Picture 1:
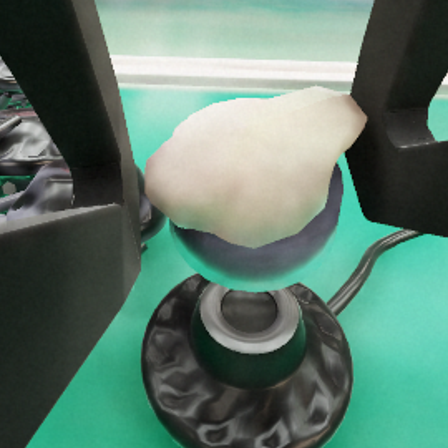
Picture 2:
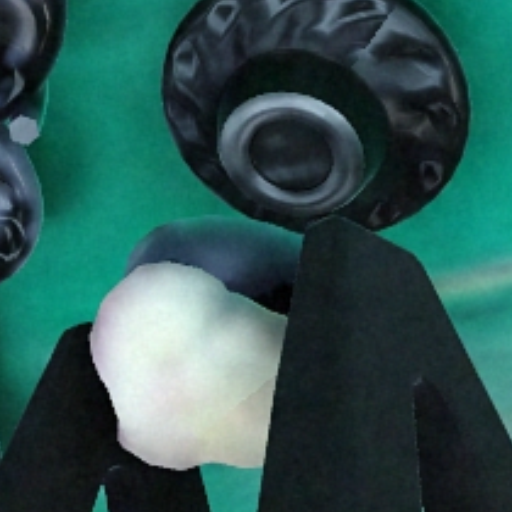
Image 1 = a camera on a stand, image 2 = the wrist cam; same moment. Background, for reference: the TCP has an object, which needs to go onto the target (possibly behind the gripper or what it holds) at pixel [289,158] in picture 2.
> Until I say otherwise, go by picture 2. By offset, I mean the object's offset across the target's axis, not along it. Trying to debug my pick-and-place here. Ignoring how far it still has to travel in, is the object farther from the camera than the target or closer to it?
Farther
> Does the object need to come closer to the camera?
Yes.
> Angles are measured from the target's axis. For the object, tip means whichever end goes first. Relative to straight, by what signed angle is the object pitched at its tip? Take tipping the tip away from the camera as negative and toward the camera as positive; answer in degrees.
+12°
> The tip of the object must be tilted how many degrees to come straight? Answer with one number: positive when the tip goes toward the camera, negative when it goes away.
-12°
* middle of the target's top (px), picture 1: (249, 305)
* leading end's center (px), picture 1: (251, 213)
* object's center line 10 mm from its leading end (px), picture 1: (253, 168)
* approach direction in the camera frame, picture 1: [-0.02, 0.87, 0.49]
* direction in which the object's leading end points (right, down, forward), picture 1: [0.03, 0.74, 0.68]
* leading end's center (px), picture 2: (241, 293)
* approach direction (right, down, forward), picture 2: [0.30, -0.51, 0.81]
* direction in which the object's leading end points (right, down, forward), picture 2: [0.22, -0.69, 0.68]
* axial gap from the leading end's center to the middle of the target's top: 22.9 mm
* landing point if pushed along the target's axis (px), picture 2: (288, 173)
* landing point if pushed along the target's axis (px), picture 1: (243, 313)
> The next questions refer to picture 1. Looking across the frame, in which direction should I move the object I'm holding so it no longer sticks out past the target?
To the right.
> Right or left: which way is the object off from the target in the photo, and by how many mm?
Left, 0.9 mm
